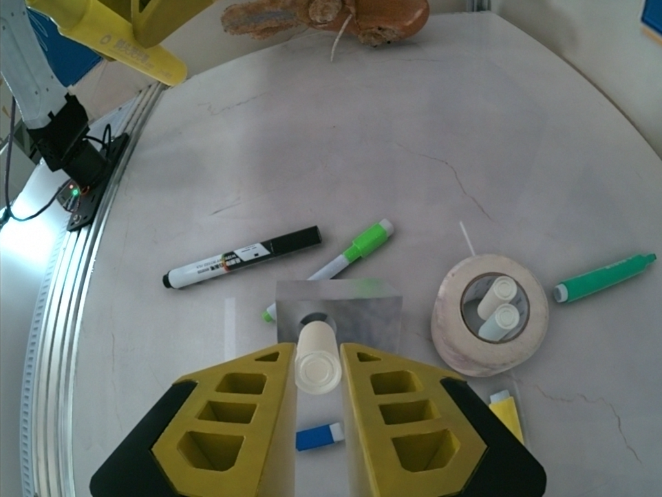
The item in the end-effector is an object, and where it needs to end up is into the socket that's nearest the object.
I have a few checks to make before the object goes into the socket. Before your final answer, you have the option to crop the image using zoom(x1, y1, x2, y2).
zoom(230, 270, 390, 430)
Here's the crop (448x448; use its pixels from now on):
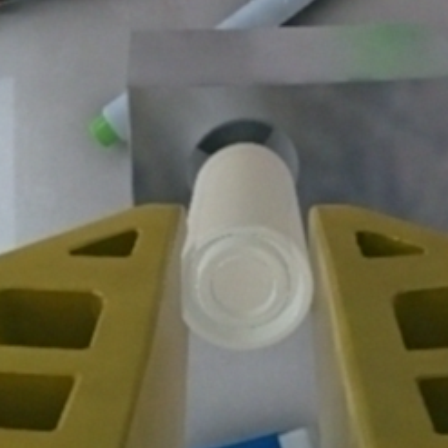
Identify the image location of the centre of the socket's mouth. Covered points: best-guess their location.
[243, 170]
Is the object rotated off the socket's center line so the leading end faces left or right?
Right
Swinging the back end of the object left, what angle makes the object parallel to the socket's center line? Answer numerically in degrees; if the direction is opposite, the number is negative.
-4
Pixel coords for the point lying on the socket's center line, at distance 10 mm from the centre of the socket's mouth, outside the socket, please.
[251, 198]
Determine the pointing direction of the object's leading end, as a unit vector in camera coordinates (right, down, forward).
[-0.04, 0.03, 1.00]
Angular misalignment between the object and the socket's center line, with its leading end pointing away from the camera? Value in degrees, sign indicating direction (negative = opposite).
12
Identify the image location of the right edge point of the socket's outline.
[298, 156]
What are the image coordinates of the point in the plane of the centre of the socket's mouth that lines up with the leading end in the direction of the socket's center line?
[243, 184]
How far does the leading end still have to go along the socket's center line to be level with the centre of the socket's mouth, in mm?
2.8 mm
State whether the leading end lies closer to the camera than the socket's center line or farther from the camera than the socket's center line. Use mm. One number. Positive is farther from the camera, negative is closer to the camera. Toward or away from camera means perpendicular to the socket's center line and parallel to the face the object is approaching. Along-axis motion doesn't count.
2.3
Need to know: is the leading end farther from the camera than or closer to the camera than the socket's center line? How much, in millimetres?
2.3 mm farther
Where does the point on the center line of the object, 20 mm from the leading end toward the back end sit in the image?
[244, 231]
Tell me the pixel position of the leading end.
[244, 191]
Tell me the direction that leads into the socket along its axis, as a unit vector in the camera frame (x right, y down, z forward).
[-0.15, -0.15, 0.98]
